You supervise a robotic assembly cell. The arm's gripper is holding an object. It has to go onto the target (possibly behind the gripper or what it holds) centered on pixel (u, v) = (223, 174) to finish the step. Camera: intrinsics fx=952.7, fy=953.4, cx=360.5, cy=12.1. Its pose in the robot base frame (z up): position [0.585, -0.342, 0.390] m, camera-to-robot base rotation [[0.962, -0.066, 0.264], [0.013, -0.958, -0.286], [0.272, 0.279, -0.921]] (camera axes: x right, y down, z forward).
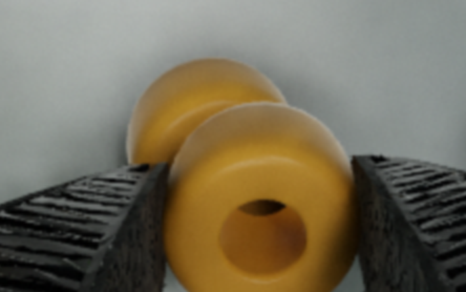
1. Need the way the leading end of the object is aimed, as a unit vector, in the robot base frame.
[0.16, -0.03, -0.99]
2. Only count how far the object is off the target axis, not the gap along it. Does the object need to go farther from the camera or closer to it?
Closer to the camera, by 1.7 mm.
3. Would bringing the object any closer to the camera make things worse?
No
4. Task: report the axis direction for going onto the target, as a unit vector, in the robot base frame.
[0.00, 0.00, -1.00]
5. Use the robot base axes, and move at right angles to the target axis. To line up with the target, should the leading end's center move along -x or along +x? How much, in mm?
-x, 5.5 mm
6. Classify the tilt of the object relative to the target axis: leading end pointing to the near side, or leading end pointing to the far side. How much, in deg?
Far side, 4°
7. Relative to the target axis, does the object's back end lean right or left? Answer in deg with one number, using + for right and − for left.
-8
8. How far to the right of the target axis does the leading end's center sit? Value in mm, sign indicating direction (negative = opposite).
5.2
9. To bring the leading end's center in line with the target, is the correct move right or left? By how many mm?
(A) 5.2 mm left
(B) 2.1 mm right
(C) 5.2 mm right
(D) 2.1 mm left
A
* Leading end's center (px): (261, 180)
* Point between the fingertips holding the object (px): (261, 187)
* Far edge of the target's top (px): (247, 242)
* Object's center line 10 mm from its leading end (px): (262, 209)
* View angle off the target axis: 27°
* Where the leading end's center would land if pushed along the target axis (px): (257, 171)
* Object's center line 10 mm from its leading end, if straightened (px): (273, 210)
